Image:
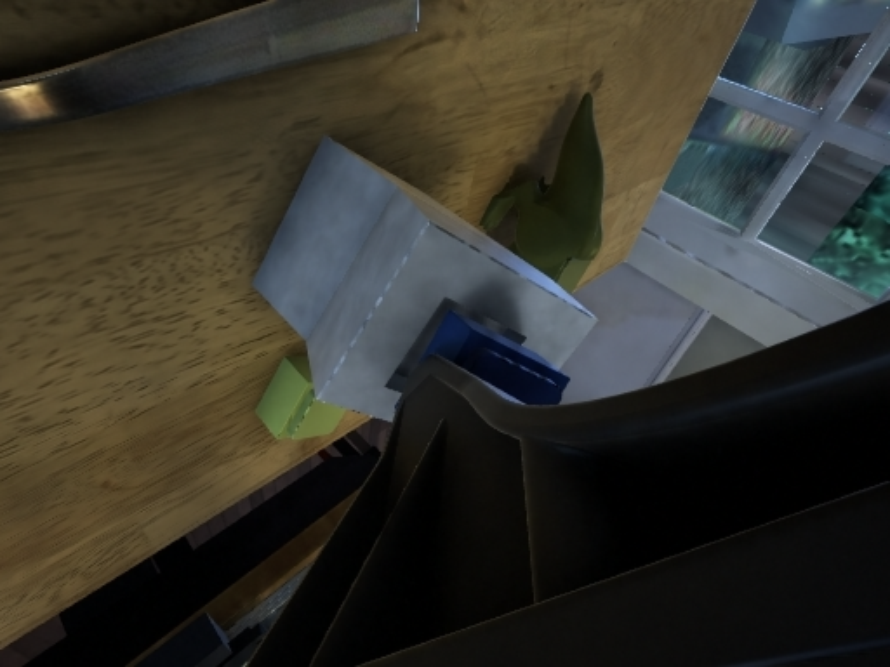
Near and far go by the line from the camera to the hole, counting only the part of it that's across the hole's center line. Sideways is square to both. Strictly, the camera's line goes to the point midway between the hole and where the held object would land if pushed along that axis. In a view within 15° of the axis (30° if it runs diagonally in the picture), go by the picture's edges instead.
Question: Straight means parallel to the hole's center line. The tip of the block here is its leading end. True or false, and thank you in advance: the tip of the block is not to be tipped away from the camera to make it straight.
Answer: True
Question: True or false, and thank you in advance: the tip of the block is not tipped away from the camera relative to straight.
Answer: False
